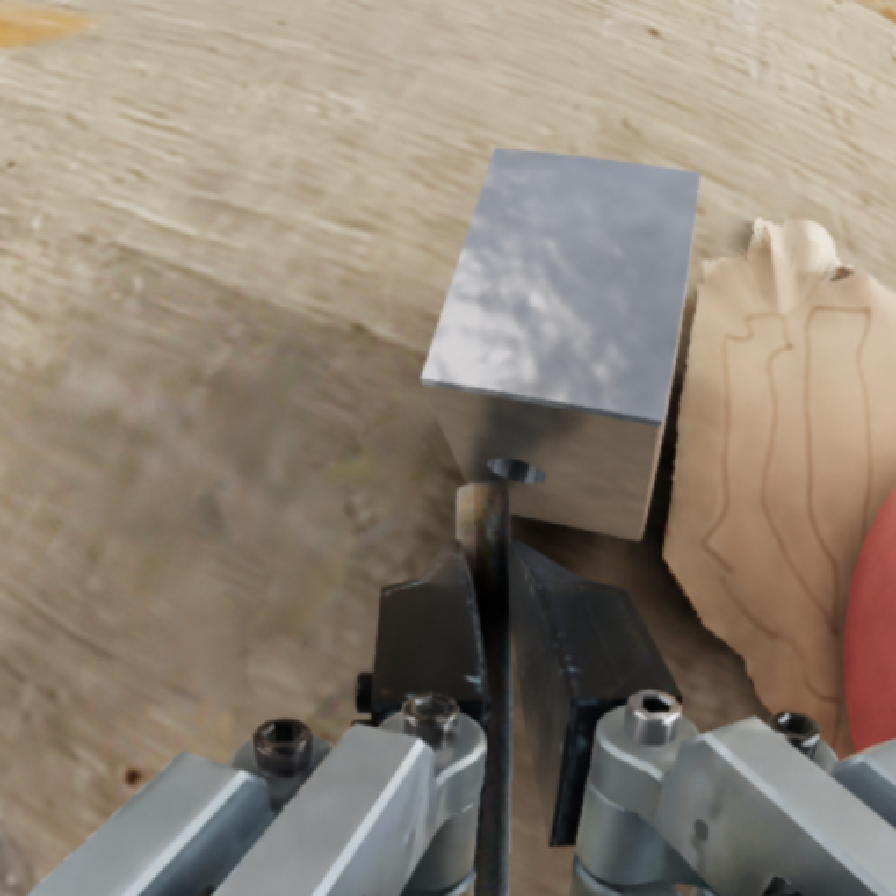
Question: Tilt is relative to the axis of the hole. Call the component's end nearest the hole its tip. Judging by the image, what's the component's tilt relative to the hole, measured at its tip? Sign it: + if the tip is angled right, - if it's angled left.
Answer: -15°

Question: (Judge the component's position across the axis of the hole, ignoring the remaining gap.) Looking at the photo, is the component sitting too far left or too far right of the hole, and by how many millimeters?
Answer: Too far left, 4.9 mm

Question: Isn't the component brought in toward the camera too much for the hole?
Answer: No
